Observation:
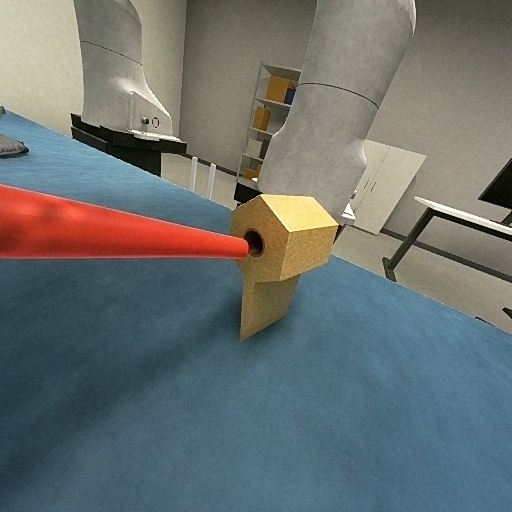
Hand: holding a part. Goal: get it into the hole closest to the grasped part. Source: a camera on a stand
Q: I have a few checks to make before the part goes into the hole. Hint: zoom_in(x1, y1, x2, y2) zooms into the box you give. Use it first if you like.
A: zoom_in(140, 190, 280, 330)
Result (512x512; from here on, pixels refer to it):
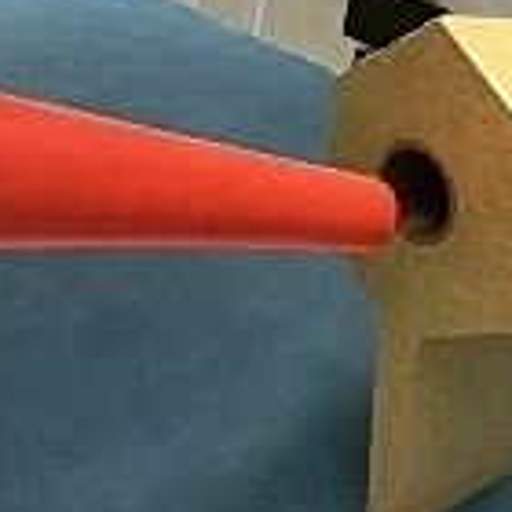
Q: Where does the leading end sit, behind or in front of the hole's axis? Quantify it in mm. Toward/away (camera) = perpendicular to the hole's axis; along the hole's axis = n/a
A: behind, 1.0 mm
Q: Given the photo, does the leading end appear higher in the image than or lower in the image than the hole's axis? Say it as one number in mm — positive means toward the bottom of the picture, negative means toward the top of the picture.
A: 1.5
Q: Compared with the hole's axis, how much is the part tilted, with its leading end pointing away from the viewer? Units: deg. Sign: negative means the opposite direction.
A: 10
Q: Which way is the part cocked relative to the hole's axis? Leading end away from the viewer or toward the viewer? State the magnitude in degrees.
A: away, 10°
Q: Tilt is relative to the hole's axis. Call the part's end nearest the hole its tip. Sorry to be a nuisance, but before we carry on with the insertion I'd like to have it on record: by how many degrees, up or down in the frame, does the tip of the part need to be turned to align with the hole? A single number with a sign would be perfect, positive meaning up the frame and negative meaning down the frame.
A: +12°
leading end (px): [369, 215]
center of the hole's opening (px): [414, 193]
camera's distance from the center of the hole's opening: 8.3 cm
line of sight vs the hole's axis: 48°
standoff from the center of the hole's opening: 6.1 mm
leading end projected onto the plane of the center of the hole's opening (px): [411, 207]
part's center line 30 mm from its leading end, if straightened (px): [86, 268]
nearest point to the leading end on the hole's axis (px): [373, 200]
